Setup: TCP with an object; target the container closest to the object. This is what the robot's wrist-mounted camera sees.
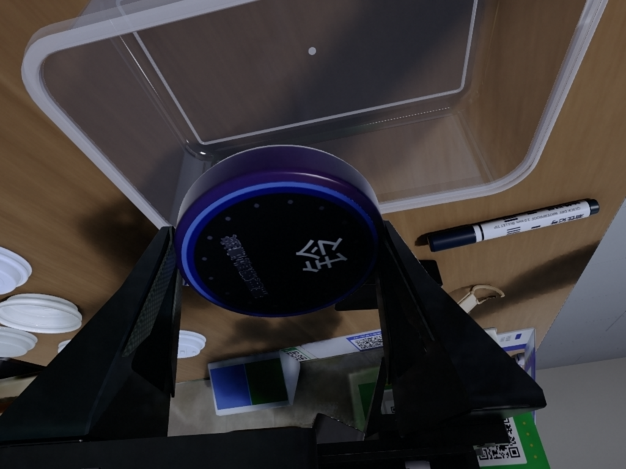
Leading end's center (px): (280, 225)
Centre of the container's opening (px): (323, 140)
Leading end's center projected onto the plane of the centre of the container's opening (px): (279, 176)
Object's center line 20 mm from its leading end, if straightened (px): (282, 266)
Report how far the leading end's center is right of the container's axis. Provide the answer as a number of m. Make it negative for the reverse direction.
-0.0210
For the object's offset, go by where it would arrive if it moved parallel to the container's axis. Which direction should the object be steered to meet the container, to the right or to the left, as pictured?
It should be steered to the right.
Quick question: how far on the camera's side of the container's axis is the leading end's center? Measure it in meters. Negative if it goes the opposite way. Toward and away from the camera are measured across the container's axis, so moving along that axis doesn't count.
-0.0203
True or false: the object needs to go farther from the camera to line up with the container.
False
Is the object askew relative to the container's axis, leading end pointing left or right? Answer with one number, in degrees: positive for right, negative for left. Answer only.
-1
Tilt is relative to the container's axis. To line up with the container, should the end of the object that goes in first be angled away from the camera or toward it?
toward
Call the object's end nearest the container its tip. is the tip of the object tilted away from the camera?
yes
